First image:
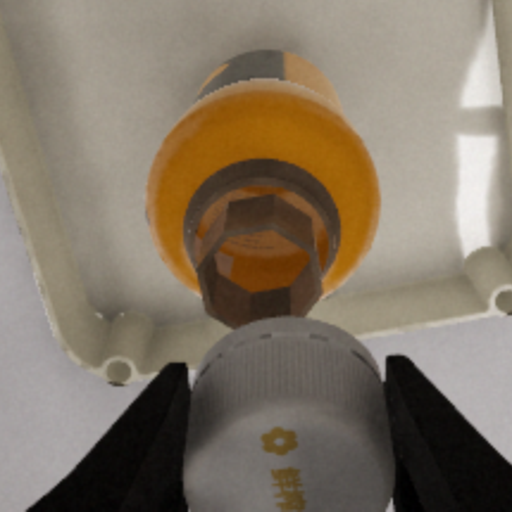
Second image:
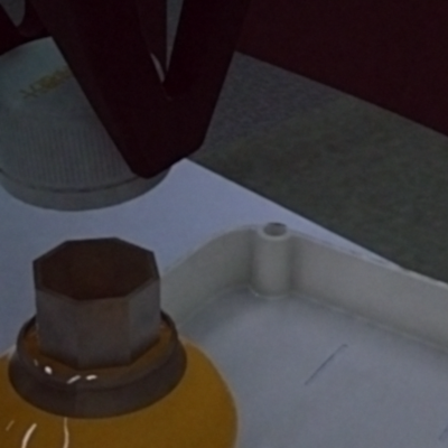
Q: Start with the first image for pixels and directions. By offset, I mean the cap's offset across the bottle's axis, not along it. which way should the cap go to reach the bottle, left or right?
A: left

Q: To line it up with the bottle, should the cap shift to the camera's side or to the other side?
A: the camera's side

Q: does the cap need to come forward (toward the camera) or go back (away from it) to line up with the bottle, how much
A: forward, 5.2 mm

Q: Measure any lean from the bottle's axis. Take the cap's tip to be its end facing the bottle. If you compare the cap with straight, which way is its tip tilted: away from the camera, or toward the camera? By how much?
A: Toward the camera, 7 degrees
